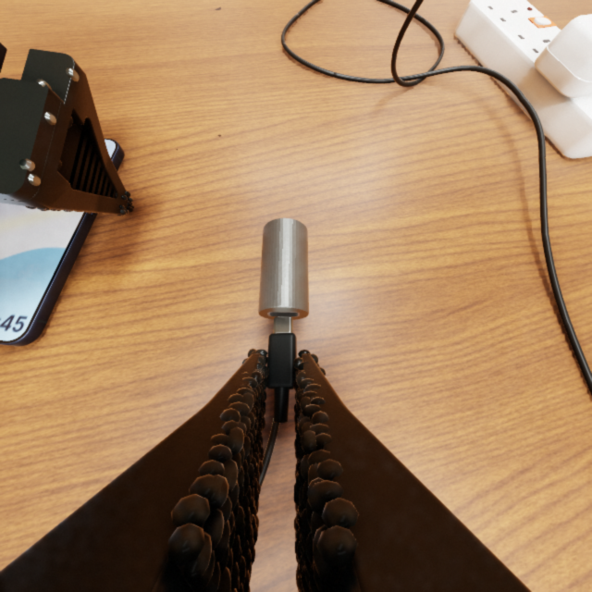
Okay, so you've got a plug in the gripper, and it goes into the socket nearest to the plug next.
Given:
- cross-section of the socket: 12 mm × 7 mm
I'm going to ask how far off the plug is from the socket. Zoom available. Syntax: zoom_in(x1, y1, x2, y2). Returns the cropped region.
zoom_in(200, 250, 360, 410)
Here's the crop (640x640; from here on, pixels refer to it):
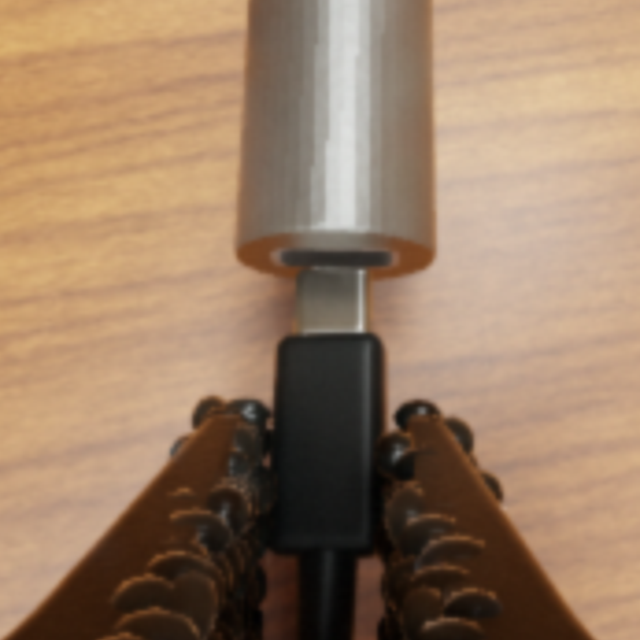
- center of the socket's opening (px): (335, 258)
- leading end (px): (334, 268)
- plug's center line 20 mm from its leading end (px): (329, 460)
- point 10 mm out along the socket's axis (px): (333, 353)
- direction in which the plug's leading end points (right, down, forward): [0.00, -0.91, 0.41]
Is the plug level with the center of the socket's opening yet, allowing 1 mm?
yes
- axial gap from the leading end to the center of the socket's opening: 1 mm
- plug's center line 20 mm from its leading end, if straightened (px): (329, 462)
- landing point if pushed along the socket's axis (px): (334, 263)
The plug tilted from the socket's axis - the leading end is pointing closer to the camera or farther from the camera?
farther
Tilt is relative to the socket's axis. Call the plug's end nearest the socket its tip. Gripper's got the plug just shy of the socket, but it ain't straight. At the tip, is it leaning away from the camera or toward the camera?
Away
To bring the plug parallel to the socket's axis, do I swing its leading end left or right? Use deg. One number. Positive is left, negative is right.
0
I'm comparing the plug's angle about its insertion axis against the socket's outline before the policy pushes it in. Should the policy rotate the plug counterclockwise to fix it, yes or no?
No.
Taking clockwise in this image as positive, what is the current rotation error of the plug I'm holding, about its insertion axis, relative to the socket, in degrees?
-9°
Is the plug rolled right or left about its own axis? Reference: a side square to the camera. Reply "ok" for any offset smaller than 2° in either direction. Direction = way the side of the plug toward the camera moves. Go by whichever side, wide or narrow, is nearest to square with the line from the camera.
left
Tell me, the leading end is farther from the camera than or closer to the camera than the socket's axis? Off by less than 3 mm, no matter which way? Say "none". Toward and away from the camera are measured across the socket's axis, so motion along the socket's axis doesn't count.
none
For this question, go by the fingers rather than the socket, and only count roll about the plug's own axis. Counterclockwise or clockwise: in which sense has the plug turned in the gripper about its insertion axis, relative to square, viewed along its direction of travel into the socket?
Counterclockwise
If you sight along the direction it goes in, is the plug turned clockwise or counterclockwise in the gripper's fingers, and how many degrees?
Counterclockwise, 10 degrees
